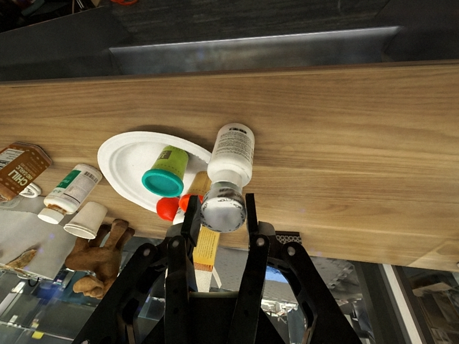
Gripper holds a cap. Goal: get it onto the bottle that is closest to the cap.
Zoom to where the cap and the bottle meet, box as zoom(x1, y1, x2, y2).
zoom(170, 140, 270, 240)
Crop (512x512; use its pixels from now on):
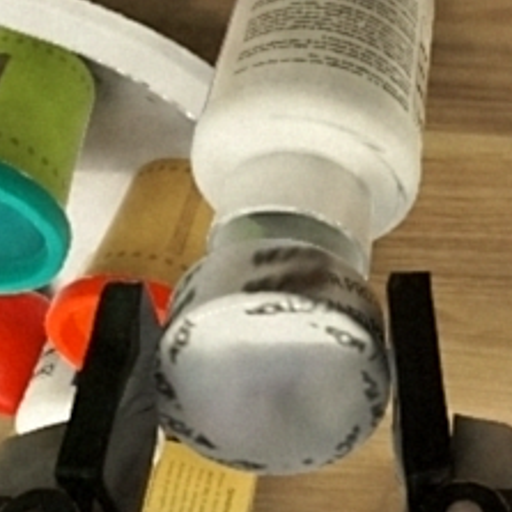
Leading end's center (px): (275, 322)
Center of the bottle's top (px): (287, 259)
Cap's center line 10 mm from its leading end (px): (272, 360)
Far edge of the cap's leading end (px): (262, 401)
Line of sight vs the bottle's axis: 55 deg
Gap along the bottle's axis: 13.4 mm
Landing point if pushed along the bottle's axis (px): (287, 261)
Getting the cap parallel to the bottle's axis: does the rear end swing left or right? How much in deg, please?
Left, 3 deg
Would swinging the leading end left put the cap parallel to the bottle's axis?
No
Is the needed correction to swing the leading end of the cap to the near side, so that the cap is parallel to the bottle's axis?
Yes
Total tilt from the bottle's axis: 20 deg
